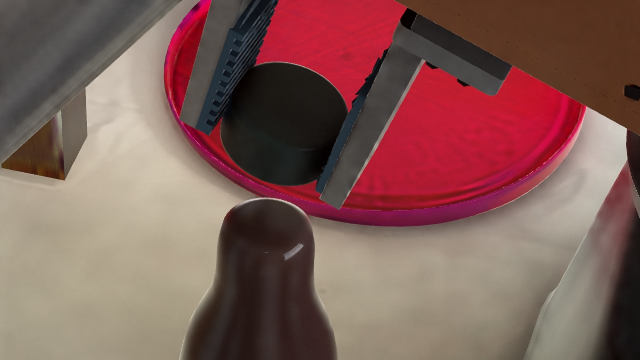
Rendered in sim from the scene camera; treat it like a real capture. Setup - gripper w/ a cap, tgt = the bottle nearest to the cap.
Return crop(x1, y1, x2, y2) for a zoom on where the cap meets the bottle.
crop(140, 80, 360, 300)
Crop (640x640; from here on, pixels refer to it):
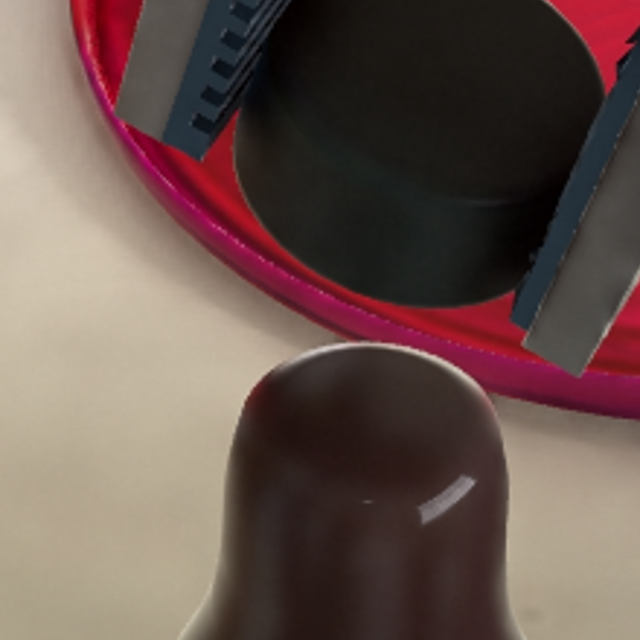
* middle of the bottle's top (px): [370, 413]
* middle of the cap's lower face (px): [398, 180]
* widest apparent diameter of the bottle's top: 226 px
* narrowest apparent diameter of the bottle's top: 153 px
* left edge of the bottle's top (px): [257, 407]
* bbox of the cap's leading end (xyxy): [230, 53, 564, 313]
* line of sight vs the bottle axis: 46.9°
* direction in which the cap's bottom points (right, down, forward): [-0.28, 0.65, 0.71]
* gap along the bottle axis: 26.9 mm
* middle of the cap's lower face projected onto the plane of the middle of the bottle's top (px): [385, 396]
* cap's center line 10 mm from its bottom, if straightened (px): [403, 95]
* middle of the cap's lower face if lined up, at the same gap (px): [383, 196]
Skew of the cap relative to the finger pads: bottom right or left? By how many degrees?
1.6° right
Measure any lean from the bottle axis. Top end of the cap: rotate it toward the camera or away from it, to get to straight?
Away
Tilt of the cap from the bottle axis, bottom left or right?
left
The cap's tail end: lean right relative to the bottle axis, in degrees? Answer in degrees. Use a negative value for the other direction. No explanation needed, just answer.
12.5
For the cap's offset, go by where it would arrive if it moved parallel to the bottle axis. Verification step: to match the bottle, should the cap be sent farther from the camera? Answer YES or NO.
NO
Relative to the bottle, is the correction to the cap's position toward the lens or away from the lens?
Toward the lens
